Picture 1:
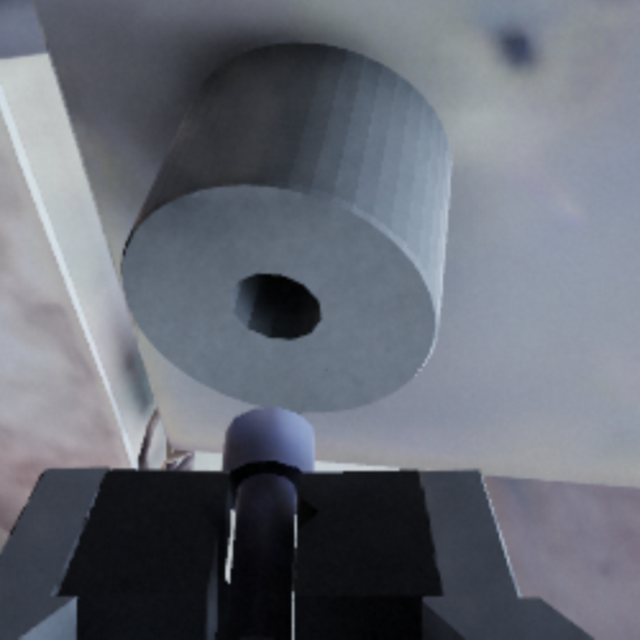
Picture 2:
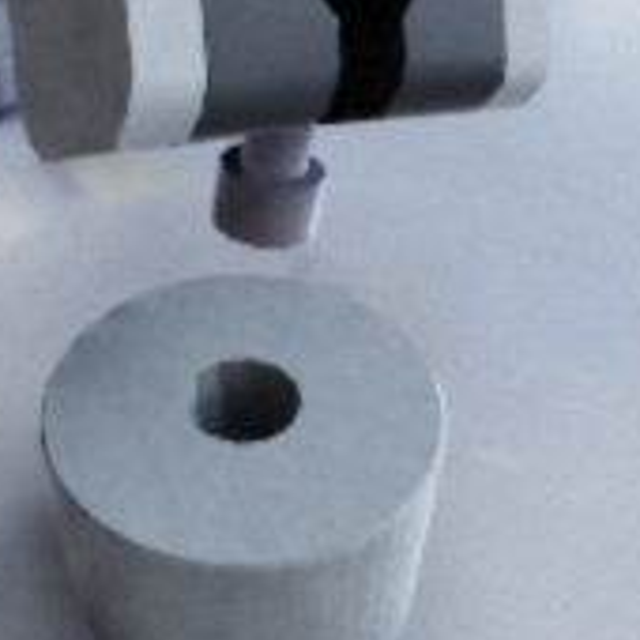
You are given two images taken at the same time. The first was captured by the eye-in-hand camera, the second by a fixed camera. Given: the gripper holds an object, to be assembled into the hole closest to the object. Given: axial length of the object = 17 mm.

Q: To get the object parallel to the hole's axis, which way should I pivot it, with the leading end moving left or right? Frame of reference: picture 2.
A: right

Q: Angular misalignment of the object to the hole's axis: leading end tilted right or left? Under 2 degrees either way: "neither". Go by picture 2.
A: left

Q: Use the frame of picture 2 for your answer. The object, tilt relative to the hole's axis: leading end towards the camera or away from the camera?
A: towards

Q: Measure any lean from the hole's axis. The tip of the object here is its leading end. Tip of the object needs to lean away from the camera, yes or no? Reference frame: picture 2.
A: Yes

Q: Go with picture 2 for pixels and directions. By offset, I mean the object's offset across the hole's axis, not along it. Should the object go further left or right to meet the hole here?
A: left

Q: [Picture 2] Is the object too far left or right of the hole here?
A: right

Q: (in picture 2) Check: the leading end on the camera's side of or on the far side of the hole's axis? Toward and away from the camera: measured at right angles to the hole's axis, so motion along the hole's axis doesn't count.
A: far side

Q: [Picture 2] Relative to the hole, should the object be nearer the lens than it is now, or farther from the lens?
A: Nearer
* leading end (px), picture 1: (270, 437)
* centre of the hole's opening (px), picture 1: (275, 307)
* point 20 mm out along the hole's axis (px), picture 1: (224, 499)
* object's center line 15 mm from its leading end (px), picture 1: (258, 626)
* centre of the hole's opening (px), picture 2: (242, 399)
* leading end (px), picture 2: (262, 222)
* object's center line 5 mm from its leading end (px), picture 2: (273, 162)
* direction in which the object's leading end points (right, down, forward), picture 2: [-0.24, 0.78, 0.57]
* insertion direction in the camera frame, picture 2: [-0.13, 0.71, 0.69]
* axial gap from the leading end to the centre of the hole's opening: 15 mm
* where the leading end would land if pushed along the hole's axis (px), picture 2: (258, 370)
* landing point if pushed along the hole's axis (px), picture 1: (303, 296)
